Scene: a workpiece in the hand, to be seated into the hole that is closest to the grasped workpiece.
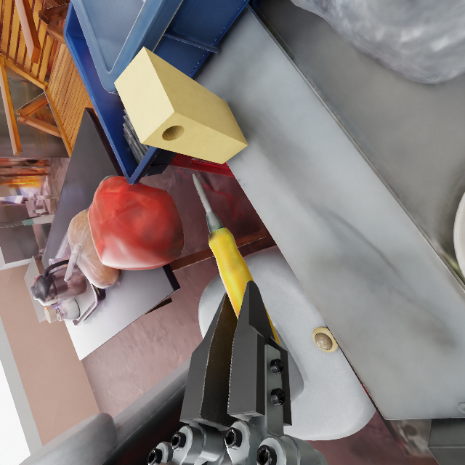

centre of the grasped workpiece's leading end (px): (193, 174)
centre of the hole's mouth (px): (173, 133)
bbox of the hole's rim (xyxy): [162, 125, 184, 140]
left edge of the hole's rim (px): (162, 138)
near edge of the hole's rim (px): (170, 127)
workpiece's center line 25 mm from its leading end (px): (209, 211)
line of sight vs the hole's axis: 59°
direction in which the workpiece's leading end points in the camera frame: [-0.38, -0.89, 0.23]
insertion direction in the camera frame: [-0.43, -0.89, 0.14]
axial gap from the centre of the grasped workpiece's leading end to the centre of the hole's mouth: 31.2 mm
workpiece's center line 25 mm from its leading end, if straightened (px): (211, 212)
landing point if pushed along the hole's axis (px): (172, 129)
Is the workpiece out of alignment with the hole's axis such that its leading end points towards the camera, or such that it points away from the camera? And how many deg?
5° away
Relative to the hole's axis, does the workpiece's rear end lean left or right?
left
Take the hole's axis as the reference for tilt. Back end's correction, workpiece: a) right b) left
a
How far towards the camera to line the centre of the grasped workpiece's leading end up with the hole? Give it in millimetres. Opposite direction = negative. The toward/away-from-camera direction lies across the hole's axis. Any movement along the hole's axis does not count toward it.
-4.0
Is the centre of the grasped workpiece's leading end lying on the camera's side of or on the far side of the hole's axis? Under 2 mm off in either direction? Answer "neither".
camera's side
